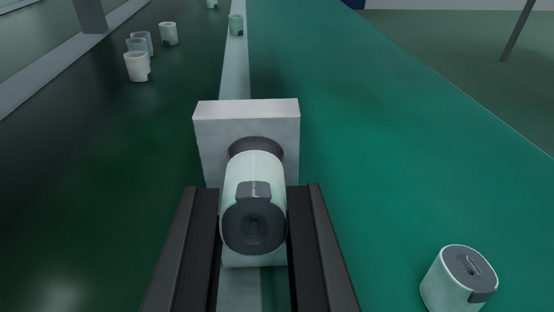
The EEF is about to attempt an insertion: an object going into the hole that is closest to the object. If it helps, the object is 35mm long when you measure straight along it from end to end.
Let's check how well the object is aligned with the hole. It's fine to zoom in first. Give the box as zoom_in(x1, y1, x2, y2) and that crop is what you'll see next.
zoom_in(170, 120, 340, 290)
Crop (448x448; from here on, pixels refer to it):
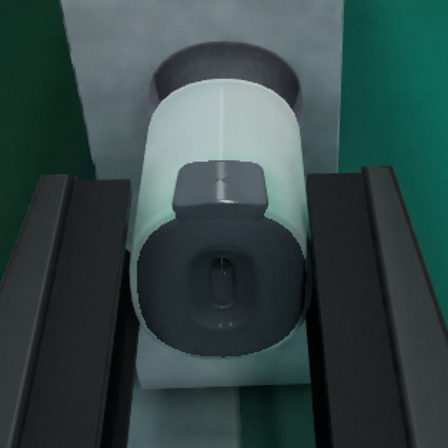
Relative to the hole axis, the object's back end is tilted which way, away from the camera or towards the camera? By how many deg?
Towards, 8°
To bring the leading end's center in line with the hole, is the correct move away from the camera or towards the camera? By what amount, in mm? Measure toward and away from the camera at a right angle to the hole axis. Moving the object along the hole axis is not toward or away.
Towards, 3.9 mm
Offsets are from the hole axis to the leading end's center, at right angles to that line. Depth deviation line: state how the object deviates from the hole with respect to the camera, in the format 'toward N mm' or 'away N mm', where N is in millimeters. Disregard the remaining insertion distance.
away 3.9 mm
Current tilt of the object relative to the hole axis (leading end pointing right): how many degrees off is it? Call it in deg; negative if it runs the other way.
-1
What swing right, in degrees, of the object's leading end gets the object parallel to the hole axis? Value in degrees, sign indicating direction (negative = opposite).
1
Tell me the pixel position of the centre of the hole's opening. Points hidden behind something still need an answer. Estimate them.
(226, 111)
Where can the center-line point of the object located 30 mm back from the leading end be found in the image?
(222, 264)
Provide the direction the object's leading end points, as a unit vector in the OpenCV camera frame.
[-0.05, -0.48, 0.88]
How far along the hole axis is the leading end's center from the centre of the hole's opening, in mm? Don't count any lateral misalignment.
6.7 mm
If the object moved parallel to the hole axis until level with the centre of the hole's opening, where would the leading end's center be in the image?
(225, 128)
